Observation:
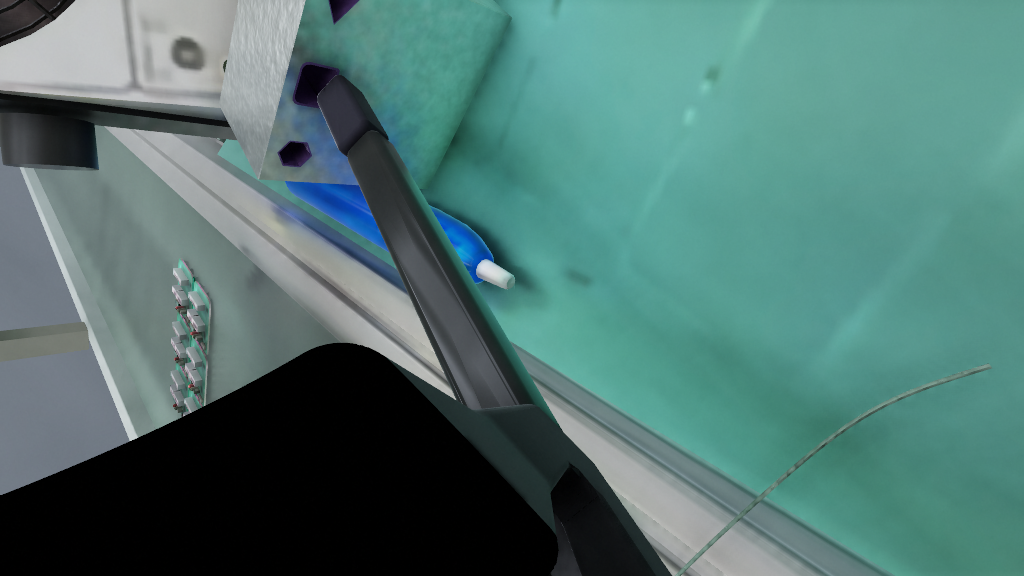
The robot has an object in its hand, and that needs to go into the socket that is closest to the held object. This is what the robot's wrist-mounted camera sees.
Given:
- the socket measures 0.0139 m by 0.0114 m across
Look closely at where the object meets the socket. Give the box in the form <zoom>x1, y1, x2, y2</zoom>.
<zoom>250, 40, 440, 230</zoom>
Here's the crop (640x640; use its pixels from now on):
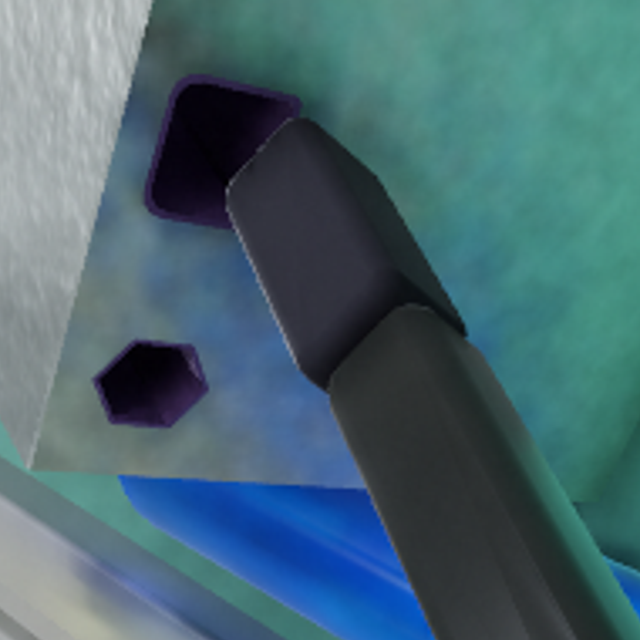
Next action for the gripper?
Tilt the object's tail end 4° to the right and 14° away from the viewer, pivoting on its leading end. Roll it 25° anticlockwise, as seen from its tail end. Move the object 4.6 mm to the left and 3.9 mm toward the viewer. Then guide it straight in.
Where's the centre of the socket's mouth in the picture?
(220, 156)
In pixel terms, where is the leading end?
(294, 180)
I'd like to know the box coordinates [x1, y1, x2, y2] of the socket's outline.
[145, 77, 295, 227]
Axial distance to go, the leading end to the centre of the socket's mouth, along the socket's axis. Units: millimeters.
3.6 mm
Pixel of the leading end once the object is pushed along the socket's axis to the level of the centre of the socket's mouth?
(280, 160)
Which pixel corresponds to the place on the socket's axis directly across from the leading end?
(234, 176)
